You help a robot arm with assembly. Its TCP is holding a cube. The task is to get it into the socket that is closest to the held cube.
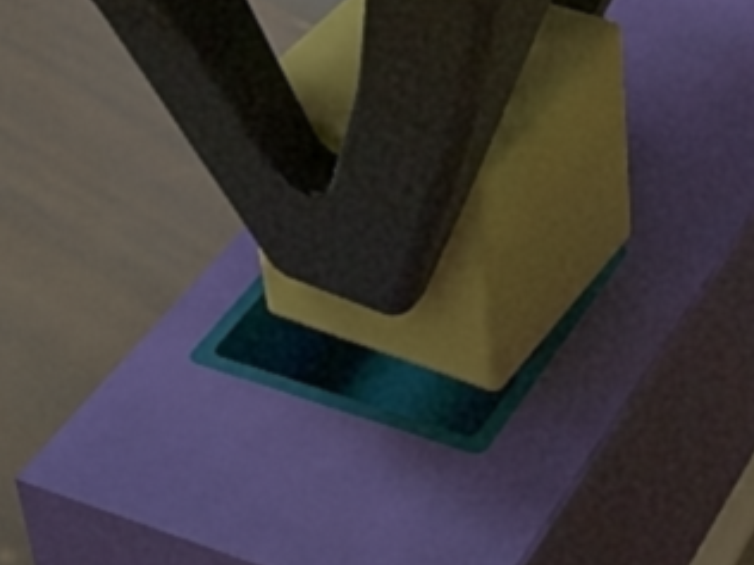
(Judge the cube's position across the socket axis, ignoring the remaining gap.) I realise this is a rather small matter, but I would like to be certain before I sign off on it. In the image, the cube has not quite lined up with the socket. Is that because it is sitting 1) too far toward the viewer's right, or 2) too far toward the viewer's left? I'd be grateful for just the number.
1

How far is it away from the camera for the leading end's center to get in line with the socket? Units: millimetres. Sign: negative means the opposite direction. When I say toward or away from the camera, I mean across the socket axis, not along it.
1

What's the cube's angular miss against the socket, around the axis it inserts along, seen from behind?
4 degrees clockwise

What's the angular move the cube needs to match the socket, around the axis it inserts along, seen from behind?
4 degrees counterclockwise

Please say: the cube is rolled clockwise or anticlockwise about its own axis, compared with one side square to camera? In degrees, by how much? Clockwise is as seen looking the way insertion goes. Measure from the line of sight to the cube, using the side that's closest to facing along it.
36 degrees clockwise

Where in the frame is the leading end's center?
(452, 274)

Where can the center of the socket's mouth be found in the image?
(413, 302)

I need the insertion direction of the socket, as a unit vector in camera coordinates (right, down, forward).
[0.00, 0.81, 0.58]

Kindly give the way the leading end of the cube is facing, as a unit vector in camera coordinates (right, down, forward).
[0.02, 0.82, 0.57]

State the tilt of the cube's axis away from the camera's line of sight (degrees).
50

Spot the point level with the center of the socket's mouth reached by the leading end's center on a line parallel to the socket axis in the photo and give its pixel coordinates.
(454, 302)
